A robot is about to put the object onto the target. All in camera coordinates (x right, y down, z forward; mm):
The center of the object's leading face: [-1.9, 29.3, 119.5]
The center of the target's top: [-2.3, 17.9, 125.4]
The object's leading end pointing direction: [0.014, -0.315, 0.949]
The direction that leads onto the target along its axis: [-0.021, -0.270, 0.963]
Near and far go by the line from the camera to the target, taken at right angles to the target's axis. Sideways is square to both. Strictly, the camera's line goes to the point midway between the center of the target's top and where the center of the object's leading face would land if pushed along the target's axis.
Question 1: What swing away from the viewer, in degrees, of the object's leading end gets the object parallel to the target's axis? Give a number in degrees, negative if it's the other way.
+3
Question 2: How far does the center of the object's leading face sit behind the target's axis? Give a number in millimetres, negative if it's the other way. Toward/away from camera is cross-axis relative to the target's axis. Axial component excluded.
+9.4
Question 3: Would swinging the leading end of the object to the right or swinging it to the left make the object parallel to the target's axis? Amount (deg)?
2 deg left
